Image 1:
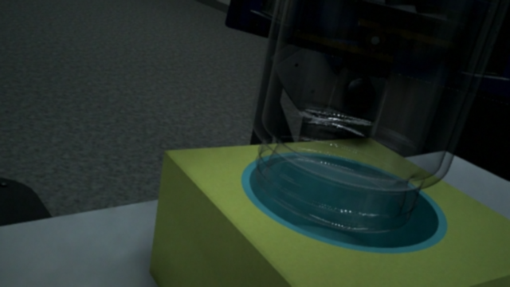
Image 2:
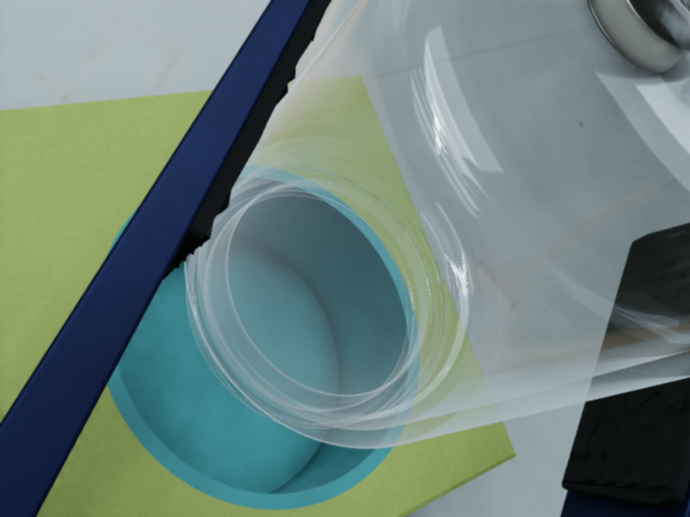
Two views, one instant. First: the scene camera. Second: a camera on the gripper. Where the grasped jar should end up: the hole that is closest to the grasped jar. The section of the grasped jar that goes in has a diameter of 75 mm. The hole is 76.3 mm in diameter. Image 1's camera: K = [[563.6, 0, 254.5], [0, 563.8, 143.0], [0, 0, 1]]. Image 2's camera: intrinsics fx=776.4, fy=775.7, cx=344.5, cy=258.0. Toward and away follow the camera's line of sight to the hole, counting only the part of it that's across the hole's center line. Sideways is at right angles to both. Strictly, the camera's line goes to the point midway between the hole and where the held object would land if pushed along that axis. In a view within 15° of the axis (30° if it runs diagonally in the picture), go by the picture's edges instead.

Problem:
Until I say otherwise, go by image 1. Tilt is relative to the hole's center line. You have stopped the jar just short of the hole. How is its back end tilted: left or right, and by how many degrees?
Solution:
Right, 2°
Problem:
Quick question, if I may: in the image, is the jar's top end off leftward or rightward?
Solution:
It is off 2° rightward.
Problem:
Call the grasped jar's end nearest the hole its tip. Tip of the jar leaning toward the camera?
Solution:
Yes
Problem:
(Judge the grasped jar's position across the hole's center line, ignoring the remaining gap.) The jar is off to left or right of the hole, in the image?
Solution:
Left
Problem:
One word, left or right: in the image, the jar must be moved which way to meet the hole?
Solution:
right
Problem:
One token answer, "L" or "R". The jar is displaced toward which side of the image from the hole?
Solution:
L
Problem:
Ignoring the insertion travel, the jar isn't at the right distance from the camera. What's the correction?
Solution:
Move it farther from the camera.
